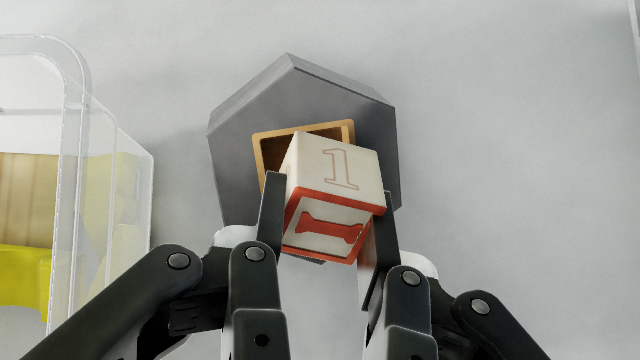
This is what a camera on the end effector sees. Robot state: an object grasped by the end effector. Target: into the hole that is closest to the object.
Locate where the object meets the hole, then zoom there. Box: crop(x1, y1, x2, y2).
crop(190, 10, 420, 240)
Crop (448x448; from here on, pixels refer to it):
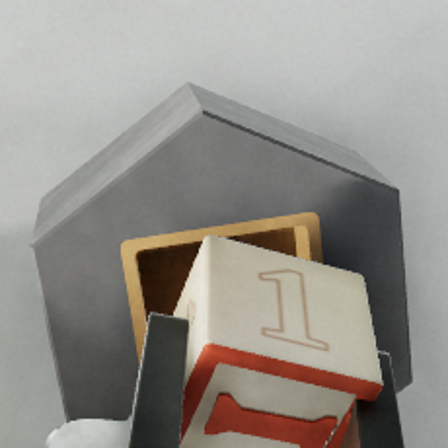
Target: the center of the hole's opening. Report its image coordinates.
(231, 318)
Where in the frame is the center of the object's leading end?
(258, 312)
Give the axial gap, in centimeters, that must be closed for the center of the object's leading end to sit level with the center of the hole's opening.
0.97 cm
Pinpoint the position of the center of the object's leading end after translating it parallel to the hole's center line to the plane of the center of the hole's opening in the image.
(251, 295)
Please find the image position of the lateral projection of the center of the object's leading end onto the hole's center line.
(236, 336)
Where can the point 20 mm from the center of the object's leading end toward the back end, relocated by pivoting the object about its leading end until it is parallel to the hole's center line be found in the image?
(274, 353)
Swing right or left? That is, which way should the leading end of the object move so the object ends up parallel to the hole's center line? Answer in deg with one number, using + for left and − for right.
11
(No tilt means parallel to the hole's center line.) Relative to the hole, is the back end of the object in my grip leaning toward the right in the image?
No
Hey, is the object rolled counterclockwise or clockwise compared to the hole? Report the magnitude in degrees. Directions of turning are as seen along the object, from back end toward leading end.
25° clockwise
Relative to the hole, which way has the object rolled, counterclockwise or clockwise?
Clockwise
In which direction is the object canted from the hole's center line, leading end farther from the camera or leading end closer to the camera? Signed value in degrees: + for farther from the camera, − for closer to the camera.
-18
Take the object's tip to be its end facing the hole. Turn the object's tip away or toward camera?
away
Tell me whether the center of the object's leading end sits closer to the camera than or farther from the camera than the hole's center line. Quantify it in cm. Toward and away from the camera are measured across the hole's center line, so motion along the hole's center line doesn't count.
0.31 cm closer
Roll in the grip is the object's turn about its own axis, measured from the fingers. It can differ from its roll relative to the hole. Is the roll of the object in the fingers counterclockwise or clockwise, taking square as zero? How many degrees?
7° clockwise
